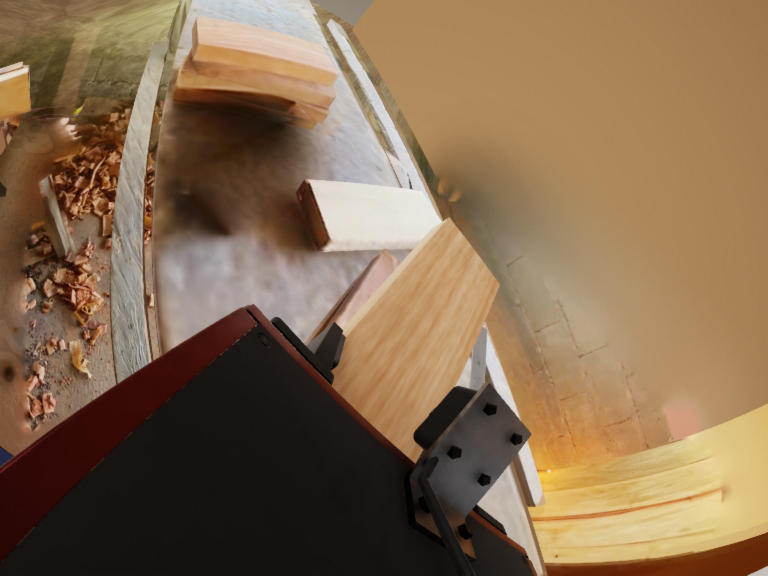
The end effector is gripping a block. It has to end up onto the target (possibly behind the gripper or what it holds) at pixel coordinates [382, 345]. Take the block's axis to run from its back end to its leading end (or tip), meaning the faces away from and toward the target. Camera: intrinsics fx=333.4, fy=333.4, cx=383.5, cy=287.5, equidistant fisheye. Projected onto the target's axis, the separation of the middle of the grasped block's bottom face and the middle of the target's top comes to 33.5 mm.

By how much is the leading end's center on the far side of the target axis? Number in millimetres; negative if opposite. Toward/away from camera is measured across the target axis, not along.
-4
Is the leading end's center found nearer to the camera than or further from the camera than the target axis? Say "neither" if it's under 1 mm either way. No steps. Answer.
nearer
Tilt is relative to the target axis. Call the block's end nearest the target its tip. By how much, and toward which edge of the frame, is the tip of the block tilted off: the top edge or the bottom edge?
4° toward the top edge
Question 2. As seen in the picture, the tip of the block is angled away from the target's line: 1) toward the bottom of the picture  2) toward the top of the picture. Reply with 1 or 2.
2
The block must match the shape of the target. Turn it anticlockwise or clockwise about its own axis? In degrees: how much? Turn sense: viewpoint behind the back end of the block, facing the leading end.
8 degrees anticlockwise
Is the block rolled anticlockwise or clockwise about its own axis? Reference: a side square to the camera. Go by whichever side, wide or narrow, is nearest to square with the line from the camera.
anticlockwise
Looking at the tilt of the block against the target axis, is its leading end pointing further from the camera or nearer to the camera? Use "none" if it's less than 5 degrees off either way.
none
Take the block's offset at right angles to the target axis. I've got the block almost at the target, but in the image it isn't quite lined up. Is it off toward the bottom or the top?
bottom
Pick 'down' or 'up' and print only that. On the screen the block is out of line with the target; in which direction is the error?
down
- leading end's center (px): (408, 335)
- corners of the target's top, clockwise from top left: (385, 247), (445, 303), (378, 473), (279, 408)
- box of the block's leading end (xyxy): [270, 229, 480, 494]
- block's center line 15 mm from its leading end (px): (423, 329)
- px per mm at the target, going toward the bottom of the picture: 1.3
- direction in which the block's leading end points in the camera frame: [-0.60, 0.36, 0.72]
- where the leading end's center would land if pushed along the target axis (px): (380, 350)
